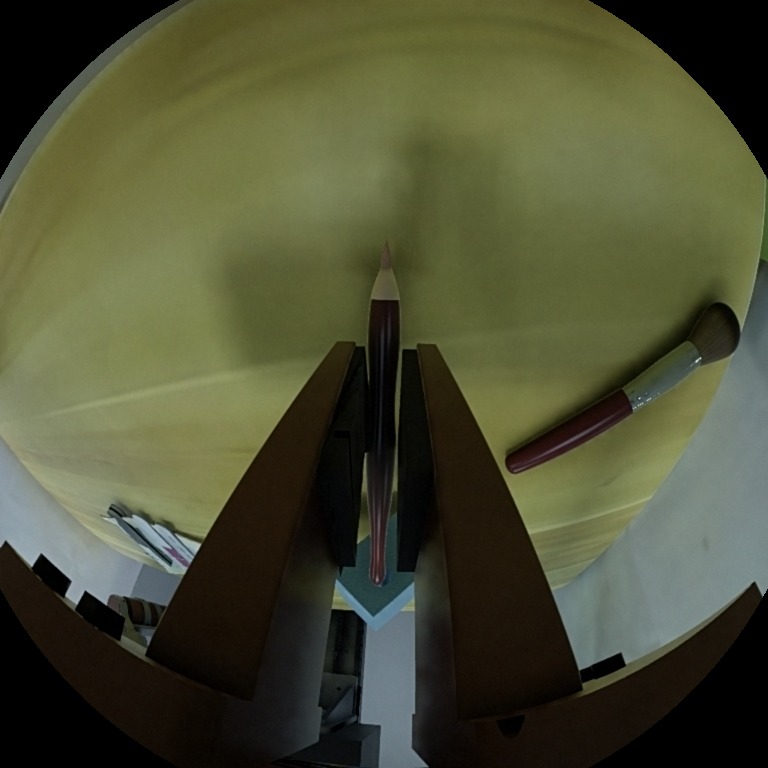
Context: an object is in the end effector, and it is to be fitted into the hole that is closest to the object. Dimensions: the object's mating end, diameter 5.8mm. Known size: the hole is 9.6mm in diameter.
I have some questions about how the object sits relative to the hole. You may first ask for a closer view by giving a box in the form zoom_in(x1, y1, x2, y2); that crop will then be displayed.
zoom_in(320, 530, 440, 650)
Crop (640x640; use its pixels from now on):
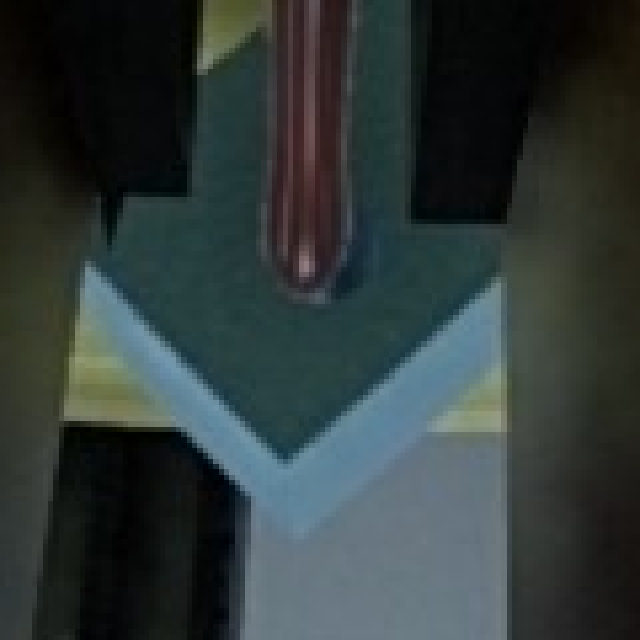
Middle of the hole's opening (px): [319, 248]
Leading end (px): [304, 296]
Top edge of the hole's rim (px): [319, 195]
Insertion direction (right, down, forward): [-0.01, 0.80, 0.60]
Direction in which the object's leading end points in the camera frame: [-0.03, 0.95, 0.31]
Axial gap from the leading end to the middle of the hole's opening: 18 mm
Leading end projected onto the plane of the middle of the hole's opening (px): [307, 349]
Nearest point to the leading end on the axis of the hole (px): [318, 182]
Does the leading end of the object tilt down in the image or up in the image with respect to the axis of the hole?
Down
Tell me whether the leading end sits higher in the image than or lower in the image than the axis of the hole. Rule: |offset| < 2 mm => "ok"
Lower
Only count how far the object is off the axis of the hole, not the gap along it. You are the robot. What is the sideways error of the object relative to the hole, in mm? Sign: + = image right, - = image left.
-1 mm
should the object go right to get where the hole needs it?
yes
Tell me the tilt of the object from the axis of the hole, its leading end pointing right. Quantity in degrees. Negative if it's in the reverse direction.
-1.1
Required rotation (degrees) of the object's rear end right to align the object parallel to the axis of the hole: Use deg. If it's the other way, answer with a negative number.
-1.1
